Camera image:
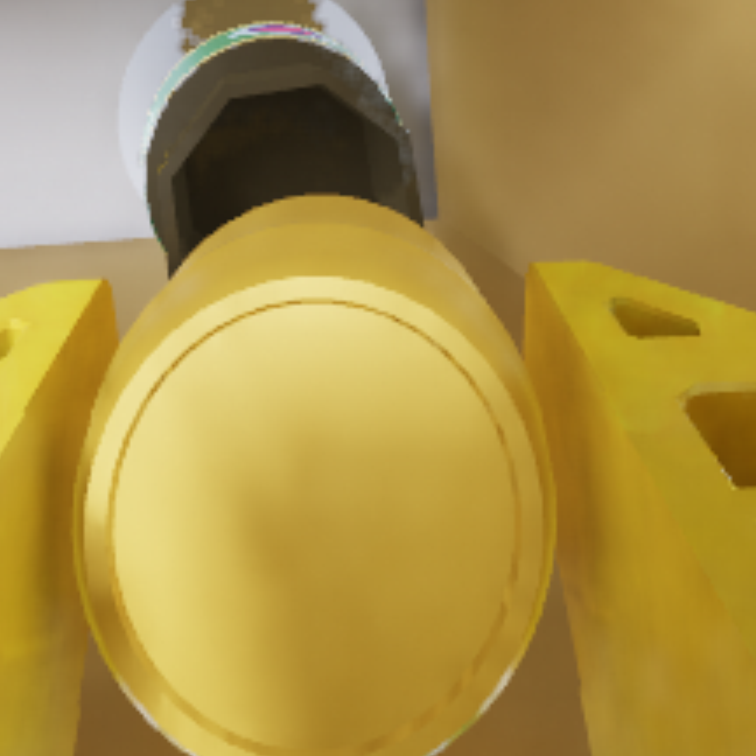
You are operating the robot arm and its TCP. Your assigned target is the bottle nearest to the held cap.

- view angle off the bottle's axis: 9.0 degrees
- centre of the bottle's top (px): (292, 207)
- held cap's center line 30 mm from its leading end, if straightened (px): (357, 515)

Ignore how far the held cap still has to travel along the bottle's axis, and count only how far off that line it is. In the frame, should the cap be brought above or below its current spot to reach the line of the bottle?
Above

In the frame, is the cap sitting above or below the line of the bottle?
Below

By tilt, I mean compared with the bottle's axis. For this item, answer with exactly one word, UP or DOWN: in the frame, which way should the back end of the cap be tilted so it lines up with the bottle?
DOWN

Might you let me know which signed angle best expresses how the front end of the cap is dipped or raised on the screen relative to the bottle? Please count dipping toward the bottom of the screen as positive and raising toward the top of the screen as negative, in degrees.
+2.2°
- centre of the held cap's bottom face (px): (320, 380)

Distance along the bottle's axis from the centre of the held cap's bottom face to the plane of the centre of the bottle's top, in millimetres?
Hard to tell from nearly end-on: about 2 to 15 mm. A side view would help.

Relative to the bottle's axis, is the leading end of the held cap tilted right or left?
right

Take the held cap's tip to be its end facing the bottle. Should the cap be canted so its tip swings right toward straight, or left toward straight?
Left
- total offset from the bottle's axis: 15.0 mm
